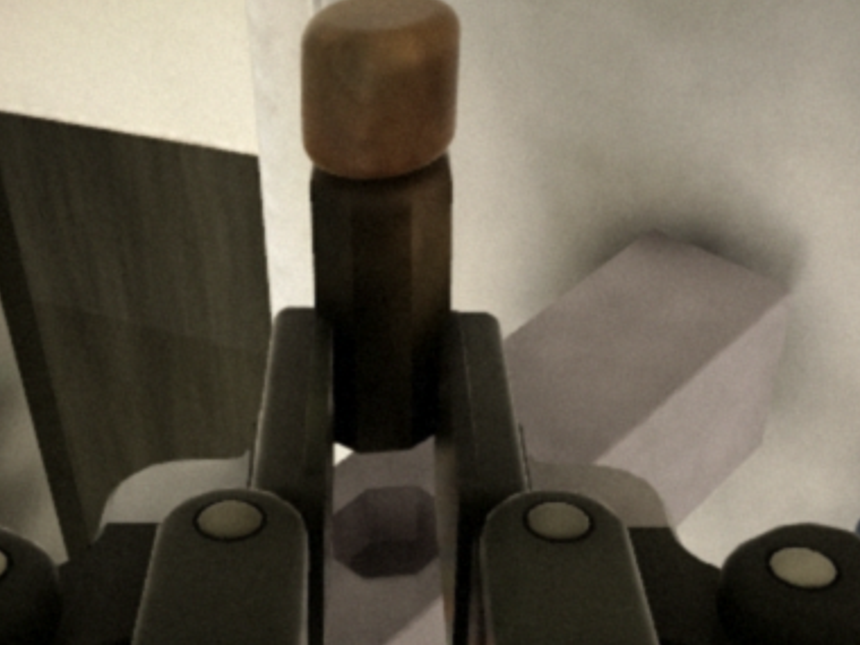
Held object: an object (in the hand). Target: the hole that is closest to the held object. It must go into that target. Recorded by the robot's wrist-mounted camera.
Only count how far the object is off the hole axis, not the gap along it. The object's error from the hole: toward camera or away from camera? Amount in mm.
Toward camera, 2.3 mm.
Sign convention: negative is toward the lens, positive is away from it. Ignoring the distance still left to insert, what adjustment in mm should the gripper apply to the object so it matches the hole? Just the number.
2.3
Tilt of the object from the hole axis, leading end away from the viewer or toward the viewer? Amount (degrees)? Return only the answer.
10 degrees toward
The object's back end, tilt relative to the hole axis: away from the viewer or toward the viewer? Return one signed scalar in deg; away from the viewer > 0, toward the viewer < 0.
10
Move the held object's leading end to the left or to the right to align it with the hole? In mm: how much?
0.0 mm
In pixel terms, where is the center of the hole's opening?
[390, 530]
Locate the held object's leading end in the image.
[385, 427]
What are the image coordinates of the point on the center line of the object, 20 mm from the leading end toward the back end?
[380, 267]
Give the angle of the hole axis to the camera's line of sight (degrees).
43
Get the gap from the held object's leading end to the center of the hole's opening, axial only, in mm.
19.4
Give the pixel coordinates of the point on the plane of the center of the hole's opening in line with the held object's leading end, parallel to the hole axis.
[391, 543]
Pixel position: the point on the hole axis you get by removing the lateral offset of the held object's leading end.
[384, 414]
